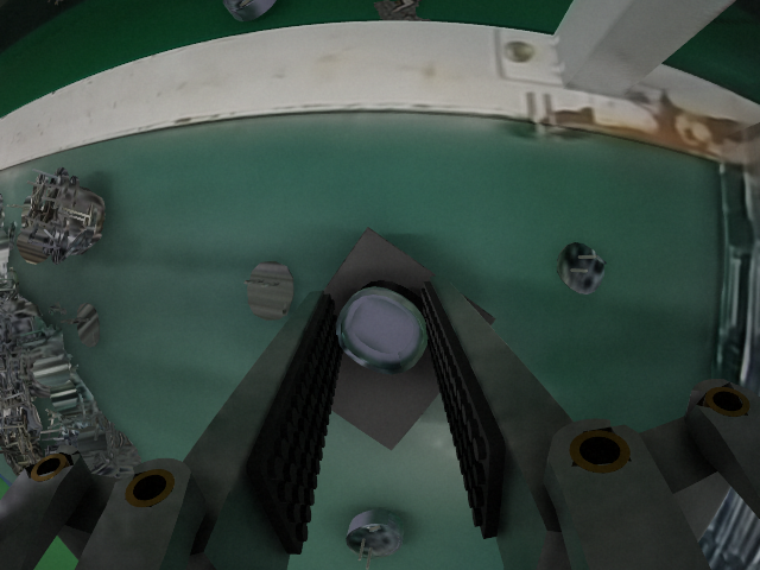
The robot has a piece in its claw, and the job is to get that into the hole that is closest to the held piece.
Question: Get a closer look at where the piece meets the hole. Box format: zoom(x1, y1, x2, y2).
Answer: zoom(300, 260, 460, 420)
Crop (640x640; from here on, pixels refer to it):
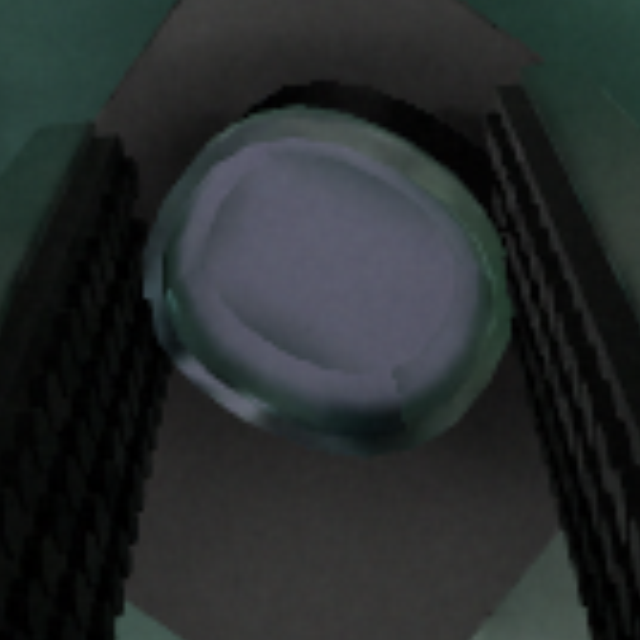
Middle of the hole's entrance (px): x=355, y=245
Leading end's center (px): x=331, y=260
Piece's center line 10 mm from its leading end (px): x=329, y=284
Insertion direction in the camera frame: [0.10, -0.05, 0.99]
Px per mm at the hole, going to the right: 12.1
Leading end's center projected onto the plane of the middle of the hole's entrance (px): x=335, y=252
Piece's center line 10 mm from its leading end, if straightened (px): x=319, y=281
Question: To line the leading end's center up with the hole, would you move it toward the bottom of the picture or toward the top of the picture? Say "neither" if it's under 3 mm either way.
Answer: neither
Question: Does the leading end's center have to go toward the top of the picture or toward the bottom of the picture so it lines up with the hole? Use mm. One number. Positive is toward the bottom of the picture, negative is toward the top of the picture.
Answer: -0.6
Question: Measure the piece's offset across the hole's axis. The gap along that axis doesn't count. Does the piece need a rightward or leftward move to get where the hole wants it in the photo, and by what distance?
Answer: Rightward, 1.6 mm
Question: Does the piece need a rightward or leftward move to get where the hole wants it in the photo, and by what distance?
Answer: Rightward, 1.6 mm
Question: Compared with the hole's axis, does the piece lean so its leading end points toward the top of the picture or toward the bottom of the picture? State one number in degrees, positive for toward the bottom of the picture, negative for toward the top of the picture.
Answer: -1
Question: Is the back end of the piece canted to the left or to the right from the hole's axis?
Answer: Right
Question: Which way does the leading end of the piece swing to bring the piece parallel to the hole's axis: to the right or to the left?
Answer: Right
